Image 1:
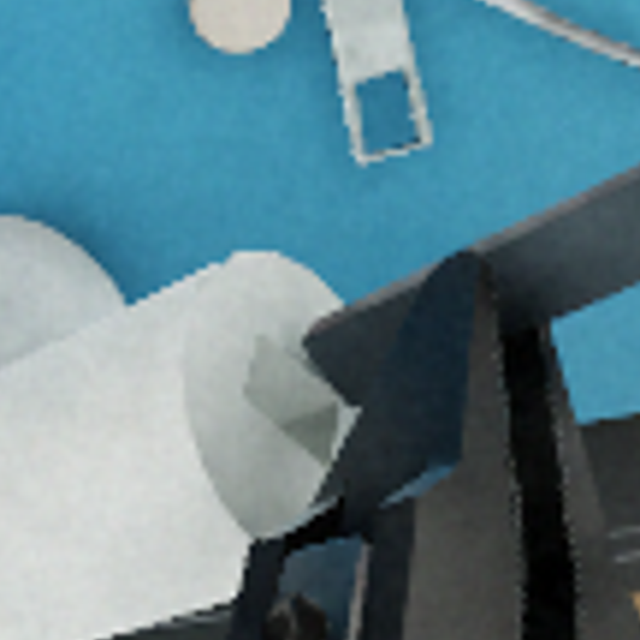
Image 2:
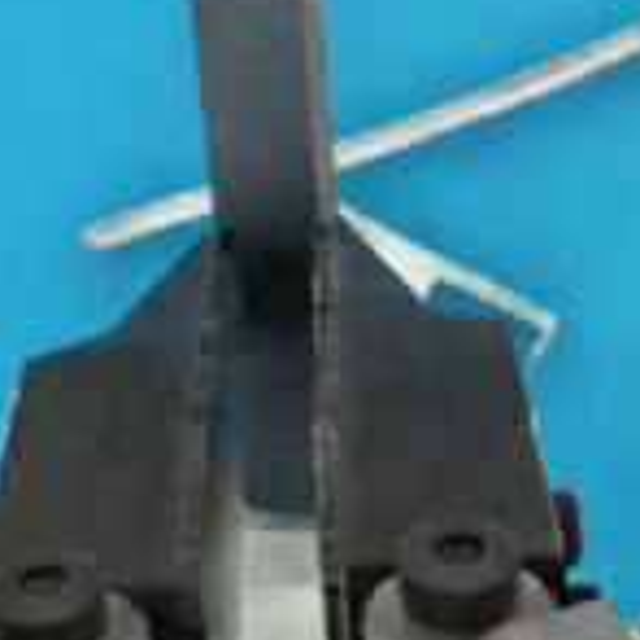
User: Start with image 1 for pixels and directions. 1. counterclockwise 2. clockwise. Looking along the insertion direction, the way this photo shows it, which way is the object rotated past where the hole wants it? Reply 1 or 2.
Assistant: 2

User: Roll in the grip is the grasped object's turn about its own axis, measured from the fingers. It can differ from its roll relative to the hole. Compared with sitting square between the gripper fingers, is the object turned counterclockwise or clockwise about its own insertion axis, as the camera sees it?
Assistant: Clockwise

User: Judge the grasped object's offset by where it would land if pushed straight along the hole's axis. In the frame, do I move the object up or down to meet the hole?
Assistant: down

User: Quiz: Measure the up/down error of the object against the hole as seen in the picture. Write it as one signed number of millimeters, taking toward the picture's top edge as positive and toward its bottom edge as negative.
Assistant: +2 mm

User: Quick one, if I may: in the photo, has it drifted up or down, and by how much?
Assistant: Up, 2 mm

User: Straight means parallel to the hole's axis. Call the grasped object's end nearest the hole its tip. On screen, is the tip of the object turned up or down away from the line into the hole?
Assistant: down

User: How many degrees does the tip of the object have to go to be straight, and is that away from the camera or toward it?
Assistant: 3°, toward the camera

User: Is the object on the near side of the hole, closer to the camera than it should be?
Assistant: No

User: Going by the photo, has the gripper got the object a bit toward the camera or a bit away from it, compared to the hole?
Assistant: A bit away from the camera, 5 mm.
